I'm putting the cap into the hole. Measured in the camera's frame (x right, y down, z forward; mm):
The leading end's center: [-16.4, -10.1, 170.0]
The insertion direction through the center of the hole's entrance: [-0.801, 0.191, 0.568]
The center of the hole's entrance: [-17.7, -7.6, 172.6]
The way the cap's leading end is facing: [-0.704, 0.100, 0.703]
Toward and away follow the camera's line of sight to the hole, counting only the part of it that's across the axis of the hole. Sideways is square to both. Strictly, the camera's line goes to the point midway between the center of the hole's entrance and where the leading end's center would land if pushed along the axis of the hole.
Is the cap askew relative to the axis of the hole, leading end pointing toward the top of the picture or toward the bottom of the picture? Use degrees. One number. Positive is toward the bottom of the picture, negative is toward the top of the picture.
-3
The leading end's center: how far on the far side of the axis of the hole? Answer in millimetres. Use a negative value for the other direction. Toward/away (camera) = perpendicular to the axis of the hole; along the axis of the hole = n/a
-0.9
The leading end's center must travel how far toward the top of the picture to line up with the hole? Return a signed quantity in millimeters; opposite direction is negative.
-2.2
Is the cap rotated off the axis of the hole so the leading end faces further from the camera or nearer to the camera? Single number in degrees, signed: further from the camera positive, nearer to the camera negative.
11
